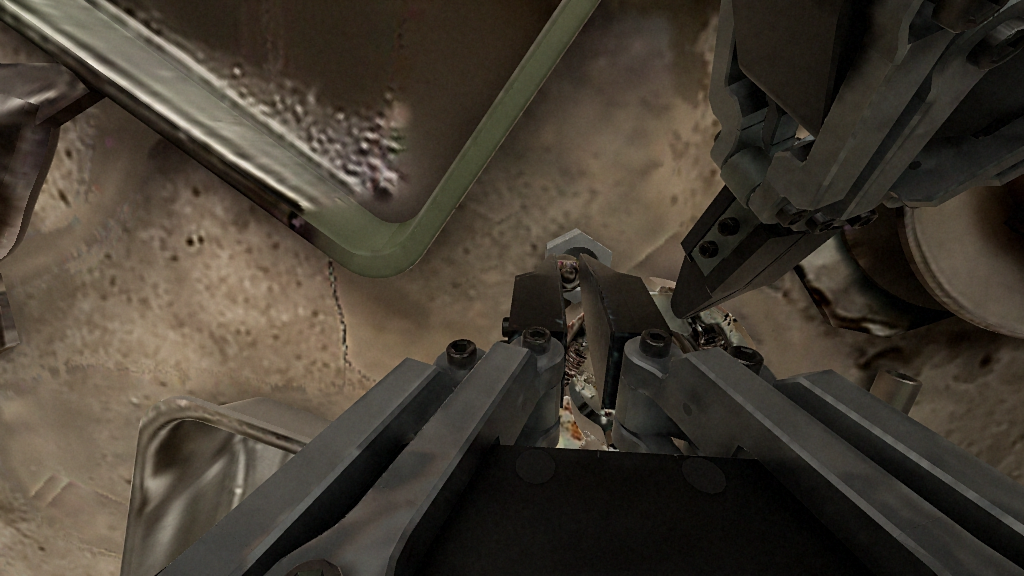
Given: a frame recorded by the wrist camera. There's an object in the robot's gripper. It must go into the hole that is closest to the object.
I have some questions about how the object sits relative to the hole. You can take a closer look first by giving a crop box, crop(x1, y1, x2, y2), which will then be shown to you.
crop(470, 180, 630, 340)
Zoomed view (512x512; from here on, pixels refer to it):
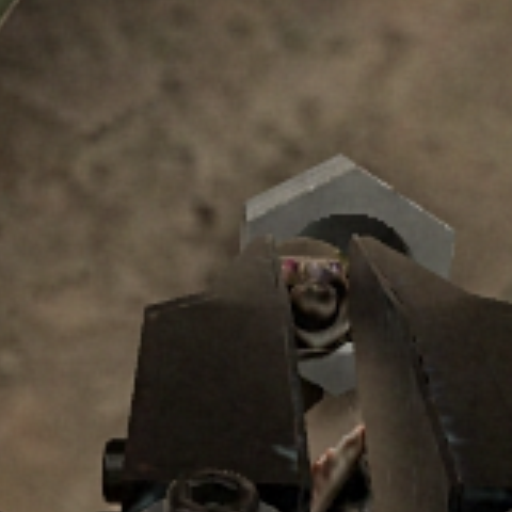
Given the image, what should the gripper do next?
Swing the object's rear end 4° to the left and 7° toward the bottom of the picture, pivoting on its leading end. Shift the object 8 mm to the right and 2 mm toward the bottom of the picture. Then slide it straight in.
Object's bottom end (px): (300, 300)
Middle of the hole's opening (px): (346, 284)
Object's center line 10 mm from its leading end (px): (314, 307)
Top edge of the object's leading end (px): (300, 237)
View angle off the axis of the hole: 12°
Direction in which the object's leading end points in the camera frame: [-0.02, -0.12, 0.99]
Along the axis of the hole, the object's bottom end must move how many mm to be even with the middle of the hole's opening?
Can't tell exactly from nearly end-on: about 9 to 26 mm. A side view would help.
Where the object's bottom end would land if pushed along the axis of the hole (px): (289, 272)
